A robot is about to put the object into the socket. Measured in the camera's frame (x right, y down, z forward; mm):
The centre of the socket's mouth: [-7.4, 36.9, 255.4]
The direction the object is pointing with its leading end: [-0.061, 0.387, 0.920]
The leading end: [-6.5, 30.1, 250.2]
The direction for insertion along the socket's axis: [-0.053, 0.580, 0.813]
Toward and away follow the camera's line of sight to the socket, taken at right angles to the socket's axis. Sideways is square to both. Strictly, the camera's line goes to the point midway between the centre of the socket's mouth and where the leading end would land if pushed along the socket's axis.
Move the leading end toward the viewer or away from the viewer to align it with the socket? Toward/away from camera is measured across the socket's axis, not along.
Toward
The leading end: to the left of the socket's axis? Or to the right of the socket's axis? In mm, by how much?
0.4 mm right
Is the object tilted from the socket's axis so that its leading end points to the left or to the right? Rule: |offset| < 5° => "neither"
neither
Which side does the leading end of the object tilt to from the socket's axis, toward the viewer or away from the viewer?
Away
